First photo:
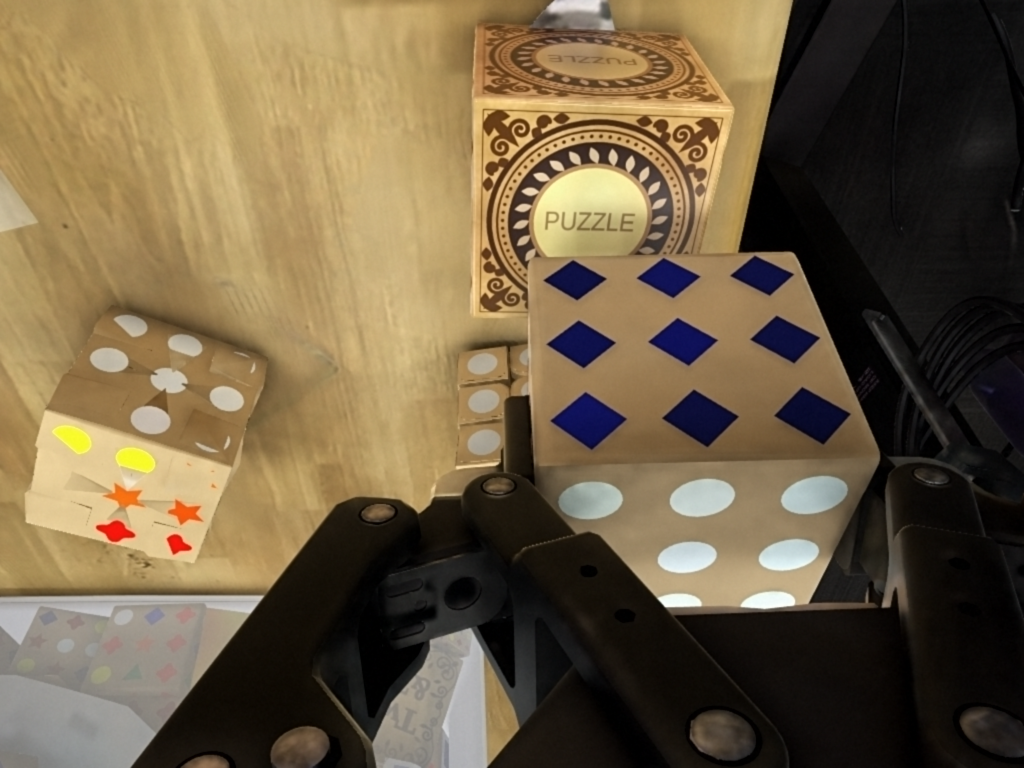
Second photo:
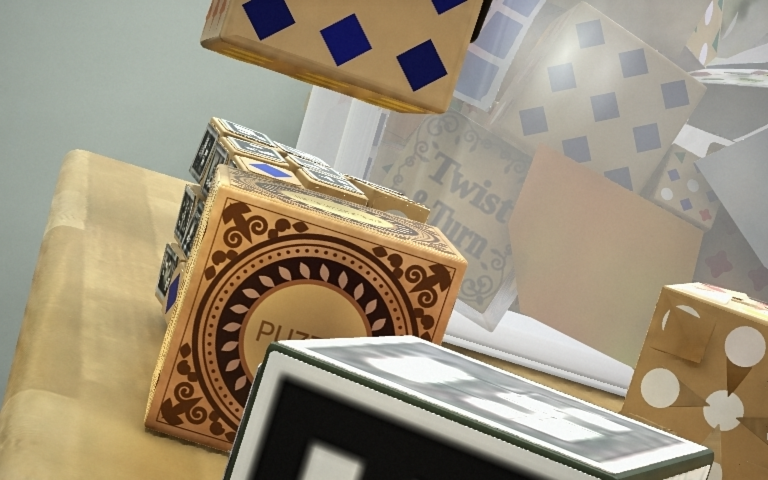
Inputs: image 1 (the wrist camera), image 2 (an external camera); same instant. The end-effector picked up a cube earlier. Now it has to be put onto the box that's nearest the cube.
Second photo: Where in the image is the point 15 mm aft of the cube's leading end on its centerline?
(335, 21)

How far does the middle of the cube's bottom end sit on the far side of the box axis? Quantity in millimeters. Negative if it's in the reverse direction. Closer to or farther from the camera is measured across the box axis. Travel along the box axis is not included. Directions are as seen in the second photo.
16

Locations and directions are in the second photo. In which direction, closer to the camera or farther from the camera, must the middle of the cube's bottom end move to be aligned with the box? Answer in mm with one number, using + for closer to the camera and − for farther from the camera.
16

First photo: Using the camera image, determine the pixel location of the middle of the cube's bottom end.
(647, 347)

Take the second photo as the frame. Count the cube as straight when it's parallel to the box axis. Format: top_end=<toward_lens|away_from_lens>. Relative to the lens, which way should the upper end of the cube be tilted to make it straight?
top_end=toward_lens

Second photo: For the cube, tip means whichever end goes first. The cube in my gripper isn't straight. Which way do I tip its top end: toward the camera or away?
Toward the camera.

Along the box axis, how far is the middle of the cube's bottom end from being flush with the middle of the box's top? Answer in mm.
26 mm

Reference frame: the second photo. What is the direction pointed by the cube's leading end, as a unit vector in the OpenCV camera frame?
[-0.31, 0.95, 0.01]

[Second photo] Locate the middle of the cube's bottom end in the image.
(316, 80)

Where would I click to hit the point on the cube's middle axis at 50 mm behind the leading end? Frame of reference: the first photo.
(681, 529)

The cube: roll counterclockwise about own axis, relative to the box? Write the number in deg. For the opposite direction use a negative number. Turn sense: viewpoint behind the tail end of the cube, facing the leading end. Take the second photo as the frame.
3.6

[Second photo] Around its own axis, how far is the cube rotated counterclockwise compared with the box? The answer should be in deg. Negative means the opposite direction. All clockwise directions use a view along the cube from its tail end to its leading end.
3.6

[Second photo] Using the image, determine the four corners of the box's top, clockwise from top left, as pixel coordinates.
(216, 158), (440, 227), (471, 261), (218, 183)

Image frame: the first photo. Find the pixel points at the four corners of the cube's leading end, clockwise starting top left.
(526, 254), (795, 247), (744, 422), (528, 427)

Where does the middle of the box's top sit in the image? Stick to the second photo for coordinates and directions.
(337, 207)

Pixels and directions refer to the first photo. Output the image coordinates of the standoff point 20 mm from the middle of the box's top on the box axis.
(600, 267)

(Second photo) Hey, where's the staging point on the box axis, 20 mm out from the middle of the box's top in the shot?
(362, 126)

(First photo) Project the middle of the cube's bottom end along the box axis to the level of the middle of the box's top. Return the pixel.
(631, 283)

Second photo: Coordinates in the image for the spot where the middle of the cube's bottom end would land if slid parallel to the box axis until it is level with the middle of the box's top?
(283, 184)

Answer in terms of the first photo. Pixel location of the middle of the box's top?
(590, 222)

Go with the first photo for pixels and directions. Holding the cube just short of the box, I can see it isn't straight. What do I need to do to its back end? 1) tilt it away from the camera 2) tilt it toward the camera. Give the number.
2

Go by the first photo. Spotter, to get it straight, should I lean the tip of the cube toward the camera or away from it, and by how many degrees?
Away from the camera, 4.6°

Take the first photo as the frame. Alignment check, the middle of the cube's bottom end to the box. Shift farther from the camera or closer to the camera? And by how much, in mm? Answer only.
closer, 20 mm

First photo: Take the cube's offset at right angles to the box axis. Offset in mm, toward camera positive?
-20 mm
